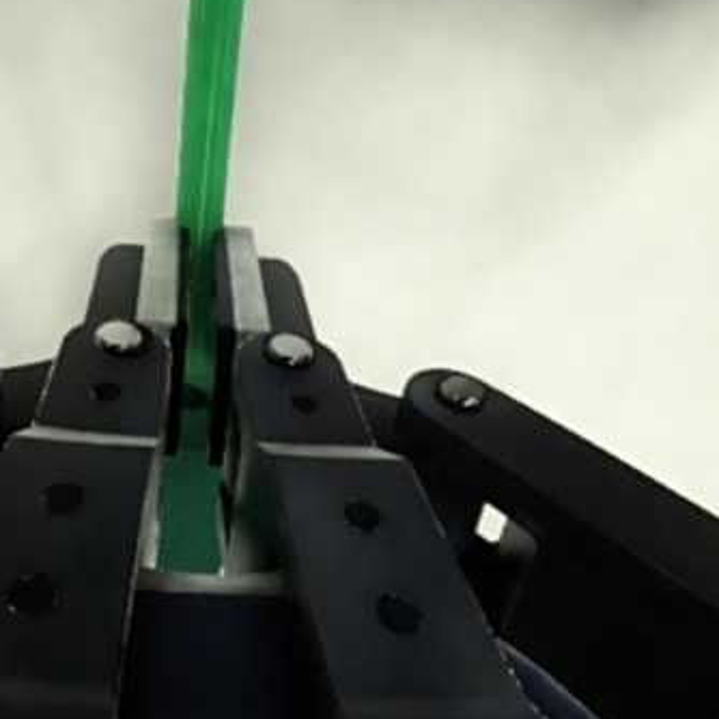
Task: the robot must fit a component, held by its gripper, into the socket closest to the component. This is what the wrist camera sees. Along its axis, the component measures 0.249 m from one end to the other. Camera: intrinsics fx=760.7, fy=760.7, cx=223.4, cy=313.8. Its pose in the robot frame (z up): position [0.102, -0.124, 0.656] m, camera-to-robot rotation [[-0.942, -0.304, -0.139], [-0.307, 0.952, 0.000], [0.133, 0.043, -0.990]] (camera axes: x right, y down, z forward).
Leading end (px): [188, 362]
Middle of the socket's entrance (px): [181, 395]
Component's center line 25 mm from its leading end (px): [200, 230]
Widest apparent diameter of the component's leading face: 45 px
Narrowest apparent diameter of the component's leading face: 23 px
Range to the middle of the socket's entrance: 13.8 cm
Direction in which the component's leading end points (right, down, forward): [-0.10, 0.89, 0.45]
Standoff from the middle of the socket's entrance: 6 mm
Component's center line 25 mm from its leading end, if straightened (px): [219, 230]
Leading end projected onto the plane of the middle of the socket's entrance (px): [180, 393]
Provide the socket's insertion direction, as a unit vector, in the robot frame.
[-0.11, 0.92, -0.37]
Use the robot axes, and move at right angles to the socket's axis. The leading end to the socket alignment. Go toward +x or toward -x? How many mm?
0 mm
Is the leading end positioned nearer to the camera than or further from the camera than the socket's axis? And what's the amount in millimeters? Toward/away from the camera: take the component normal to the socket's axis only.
1 mm further
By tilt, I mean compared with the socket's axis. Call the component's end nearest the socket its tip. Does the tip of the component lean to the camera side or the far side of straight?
It leans to the far side, by 4°.
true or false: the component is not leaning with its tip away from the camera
false
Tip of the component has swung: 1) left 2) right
2
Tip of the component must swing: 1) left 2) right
1
